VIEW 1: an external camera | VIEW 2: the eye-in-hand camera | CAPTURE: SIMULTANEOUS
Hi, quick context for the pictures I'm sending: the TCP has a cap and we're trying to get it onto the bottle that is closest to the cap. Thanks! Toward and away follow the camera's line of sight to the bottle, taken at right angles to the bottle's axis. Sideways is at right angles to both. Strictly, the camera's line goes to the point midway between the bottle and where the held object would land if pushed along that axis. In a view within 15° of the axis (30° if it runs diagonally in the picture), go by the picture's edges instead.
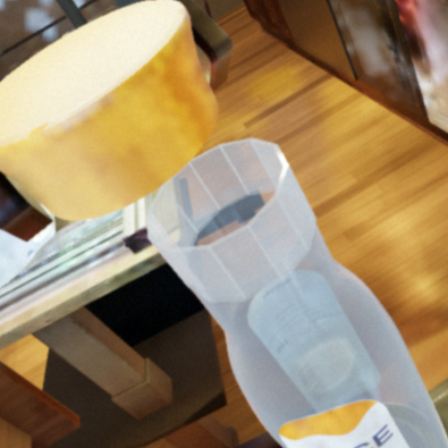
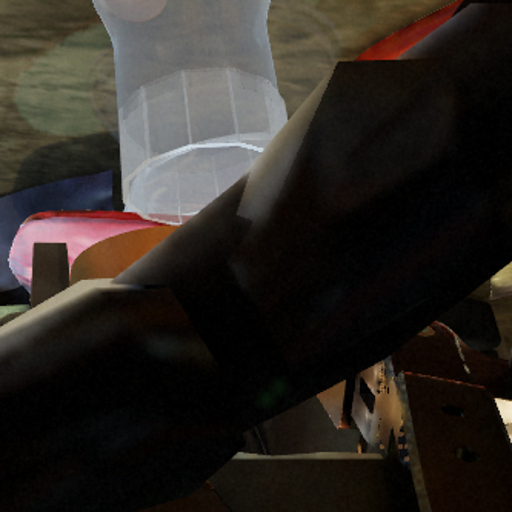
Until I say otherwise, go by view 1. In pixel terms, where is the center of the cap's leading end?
(132, 148)
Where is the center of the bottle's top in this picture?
(214, 189)
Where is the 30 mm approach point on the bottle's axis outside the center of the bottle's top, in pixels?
(153, 96)
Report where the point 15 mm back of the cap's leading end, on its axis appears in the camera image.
(94, 96)
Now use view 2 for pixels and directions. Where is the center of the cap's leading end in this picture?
(173, 269)
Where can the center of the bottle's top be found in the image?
(208, 187)
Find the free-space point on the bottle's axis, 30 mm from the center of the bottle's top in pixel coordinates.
(222, 309)
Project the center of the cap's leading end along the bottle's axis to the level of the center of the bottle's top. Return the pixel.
(166, 181)
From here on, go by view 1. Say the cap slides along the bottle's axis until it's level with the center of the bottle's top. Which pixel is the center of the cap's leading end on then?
(179, 212)
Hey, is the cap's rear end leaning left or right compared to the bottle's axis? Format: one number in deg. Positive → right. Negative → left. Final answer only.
0
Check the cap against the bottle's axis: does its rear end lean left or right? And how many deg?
0 degrees
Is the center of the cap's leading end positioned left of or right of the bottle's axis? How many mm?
11 mm left
